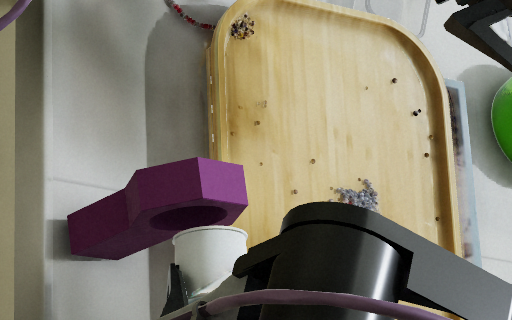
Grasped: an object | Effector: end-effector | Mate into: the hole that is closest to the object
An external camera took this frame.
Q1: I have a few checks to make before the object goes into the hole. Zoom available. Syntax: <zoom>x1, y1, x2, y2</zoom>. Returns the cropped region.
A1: <zoom>110, 110, 320, 320</zoom>
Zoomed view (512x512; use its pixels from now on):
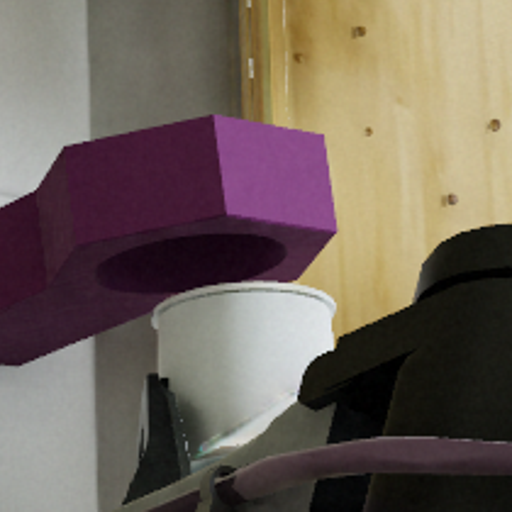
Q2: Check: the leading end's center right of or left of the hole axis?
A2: right
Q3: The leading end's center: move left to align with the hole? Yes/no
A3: yes
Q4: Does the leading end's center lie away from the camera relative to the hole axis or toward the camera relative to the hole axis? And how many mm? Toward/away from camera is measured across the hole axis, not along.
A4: Unclear from this view: probably between 6 mm toward and 4 mm away. A closer look or another angle would help.
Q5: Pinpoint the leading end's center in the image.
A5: (243, 309)
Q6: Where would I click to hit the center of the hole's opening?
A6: (190, 264)
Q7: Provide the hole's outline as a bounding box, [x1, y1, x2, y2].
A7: [92, 233, 287, 293]
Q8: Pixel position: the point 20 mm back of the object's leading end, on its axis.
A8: (247, 381)
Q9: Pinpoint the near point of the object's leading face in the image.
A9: (240, 281)
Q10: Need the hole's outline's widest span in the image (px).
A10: 196
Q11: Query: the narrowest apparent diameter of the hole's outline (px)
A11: 55
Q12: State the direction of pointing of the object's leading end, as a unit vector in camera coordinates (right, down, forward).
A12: [-0.06, -0.94, 0.33]
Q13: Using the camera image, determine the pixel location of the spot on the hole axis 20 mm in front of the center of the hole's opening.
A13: (199, 335)
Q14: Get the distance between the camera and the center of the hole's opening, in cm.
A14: 131.5 cm
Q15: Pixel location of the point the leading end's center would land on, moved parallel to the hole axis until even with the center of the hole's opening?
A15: (236, 259)
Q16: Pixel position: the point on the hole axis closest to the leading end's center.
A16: (196, 314)
